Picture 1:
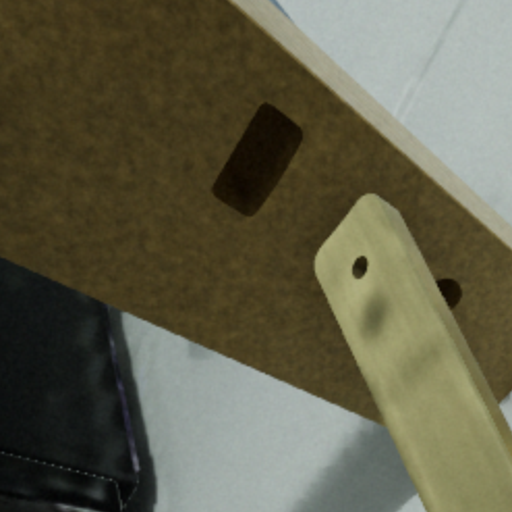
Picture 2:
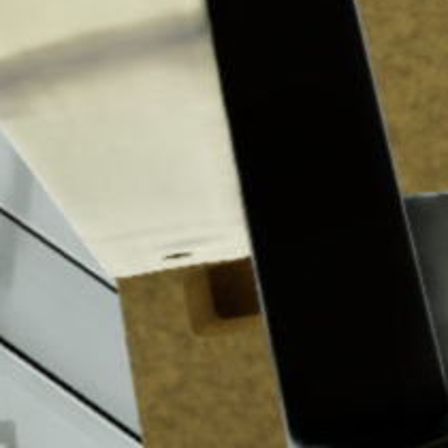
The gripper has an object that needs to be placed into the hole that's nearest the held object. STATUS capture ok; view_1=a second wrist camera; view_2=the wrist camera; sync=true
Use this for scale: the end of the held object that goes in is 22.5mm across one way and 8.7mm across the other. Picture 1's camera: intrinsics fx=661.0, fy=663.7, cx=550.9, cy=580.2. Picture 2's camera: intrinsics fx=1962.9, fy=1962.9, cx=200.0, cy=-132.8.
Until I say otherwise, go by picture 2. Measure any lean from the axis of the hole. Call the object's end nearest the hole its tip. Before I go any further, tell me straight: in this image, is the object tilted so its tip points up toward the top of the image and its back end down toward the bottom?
No
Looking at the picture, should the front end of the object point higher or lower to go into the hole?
higher
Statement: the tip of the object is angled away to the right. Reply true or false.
false
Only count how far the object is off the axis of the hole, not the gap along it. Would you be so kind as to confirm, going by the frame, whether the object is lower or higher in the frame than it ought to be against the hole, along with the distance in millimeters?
Higher, 9.4 mm
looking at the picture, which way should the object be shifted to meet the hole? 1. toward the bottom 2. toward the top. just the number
1
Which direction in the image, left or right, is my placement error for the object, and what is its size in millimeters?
Left, 9.9 mm
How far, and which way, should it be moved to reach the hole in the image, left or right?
9.9 mm right
